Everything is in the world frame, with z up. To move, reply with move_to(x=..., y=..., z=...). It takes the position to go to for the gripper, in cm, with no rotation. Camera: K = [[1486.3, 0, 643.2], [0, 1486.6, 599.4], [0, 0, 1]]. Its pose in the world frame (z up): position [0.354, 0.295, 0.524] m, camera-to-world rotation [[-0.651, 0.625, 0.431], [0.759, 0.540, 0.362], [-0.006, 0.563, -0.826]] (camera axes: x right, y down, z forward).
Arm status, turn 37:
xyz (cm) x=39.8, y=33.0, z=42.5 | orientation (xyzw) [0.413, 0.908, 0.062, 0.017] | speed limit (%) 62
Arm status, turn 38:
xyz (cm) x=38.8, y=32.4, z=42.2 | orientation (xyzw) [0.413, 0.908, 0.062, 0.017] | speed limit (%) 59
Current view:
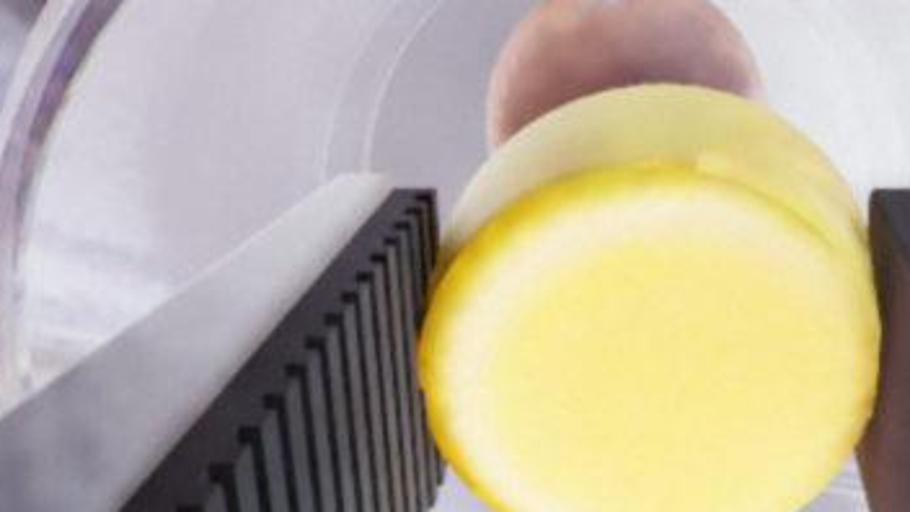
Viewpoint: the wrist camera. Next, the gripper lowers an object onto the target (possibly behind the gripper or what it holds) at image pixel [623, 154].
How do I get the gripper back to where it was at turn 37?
move_to(x=39.8, y=33.0, z=42.5)
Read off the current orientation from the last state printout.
[0.413, 0.908, 0.062, 0.017]
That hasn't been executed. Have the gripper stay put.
move_to(x=38.8, y=32.4, z=42.2)
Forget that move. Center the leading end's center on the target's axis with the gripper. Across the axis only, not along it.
move_to(x=38.6, y=31.9, z=42.2)
